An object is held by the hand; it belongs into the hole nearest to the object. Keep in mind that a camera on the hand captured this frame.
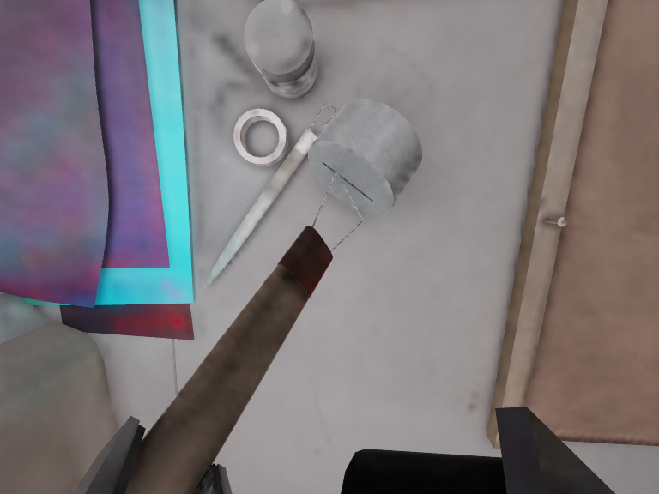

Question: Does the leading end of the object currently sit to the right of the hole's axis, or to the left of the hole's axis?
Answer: right
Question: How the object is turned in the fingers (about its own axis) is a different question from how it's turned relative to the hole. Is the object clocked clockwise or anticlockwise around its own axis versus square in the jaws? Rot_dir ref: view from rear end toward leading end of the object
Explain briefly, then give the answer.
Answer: Across its leading end, its midline runs from [336, 171] to [362, 219]
Square in the fingers, that would run from [330, 175] to [369, 217]
So it's rolled about 19° clockwise
Final answer: clockwise
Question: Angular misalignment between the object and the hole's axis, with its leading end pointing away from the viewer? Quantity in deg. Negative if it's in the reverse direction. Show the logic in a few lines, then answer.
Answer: If it were straight, the object would be seen about 65° from end-on
It's seen about 42° from end-on
Its rear end leans 65 - 42 = 23° toward the viewer, so its leading end points away from the viewer
Final answer: +23
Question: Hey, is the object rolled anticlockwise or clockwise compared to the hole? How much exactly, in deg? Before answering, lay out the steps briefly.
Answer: Across its leading end, its midline runs from [336, 171] to [362, 219]
Matched to the hole, that would run from [327, 178] to [373, 214]
So it's rolled about 30° clockwise
Final answer: 30° clockwise
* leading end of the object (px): [350, 196]
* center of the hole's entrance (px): [348, 182]
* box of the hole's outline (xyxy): [323, 163, 372, 201]
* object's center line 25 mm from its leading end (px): [335, 218]
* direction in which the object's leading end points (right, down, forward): [0.43, -0.68, 0.60]
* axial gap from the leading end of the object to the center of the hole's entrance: 6.1 mm
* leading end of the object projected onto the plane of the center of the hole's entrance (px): [355, 190]
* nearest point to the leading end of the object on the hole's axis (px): [343, 188]
